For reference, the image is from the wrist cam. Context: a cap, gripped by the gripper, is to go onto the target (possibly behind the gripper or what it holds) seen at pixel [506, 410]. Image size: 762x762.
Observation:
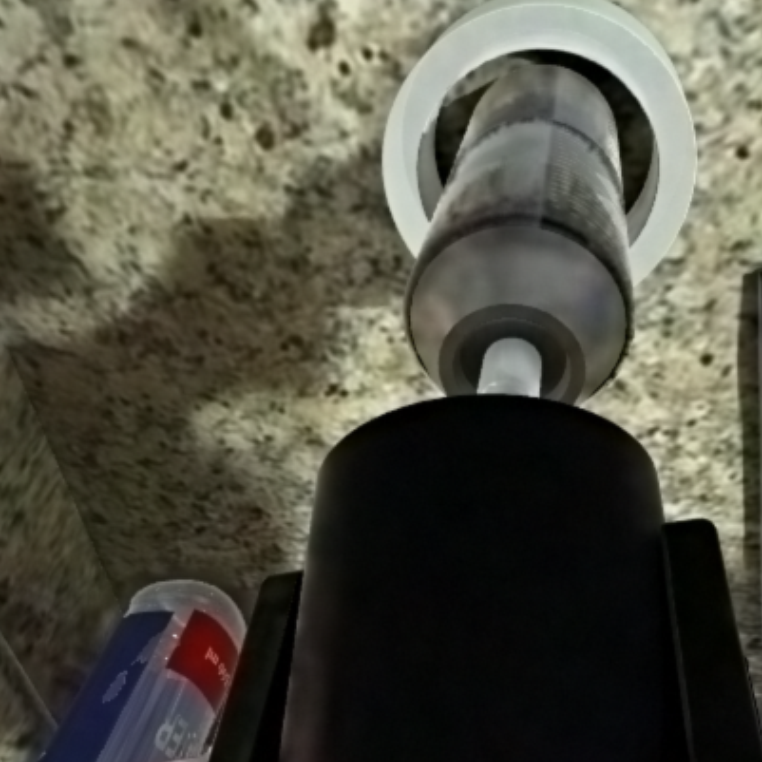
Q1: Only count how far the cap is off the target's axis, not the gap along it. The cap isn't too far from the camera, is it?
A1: No, it isn't.
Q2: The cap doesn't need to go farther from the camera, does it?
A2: Yes, it does.
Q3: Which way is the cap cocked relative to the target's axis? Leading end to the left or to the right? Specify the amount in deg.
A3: Left, 8°
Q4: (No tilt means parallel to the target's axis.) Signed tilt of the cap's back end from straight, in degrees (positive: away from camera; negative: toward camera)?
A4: +15°
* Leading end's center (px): (487, 502)
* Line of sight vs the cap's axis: 58°
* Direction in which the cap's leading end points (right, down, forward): [-0.02, -0.82, 0.57]
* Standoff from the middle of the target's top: 32 mm
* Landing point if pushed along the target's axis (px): (504, 385)
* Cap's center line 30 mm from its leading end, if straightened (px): (464, 665)
